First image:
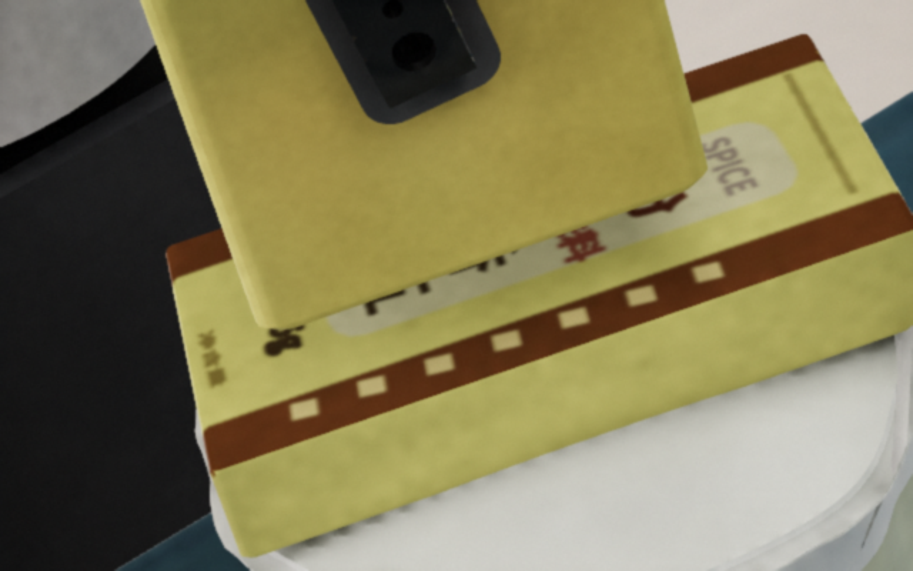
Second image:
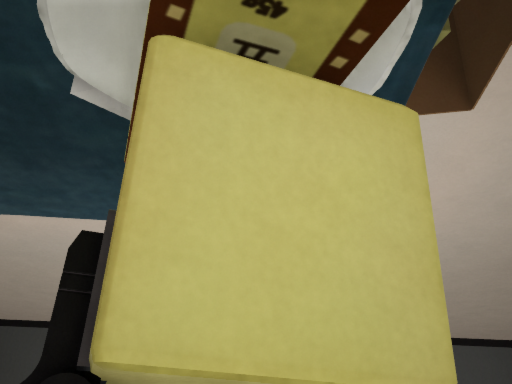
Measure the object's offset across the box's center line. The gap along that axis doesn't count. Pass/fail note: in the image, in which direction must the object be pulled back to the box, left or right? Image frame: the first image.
Right

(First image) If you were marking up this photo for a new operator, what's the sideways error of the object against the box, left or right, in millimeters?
Left, 8.1 mm

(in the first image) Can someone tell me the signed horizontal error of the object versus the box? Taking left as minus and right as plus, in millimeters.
-8.1 mm

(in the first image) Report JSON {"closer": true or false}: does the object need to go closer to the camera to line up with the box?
{"closer": true}

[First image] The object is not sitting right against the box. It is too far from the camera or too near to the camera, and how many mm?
Too far from the camera, by 6.8 mm.
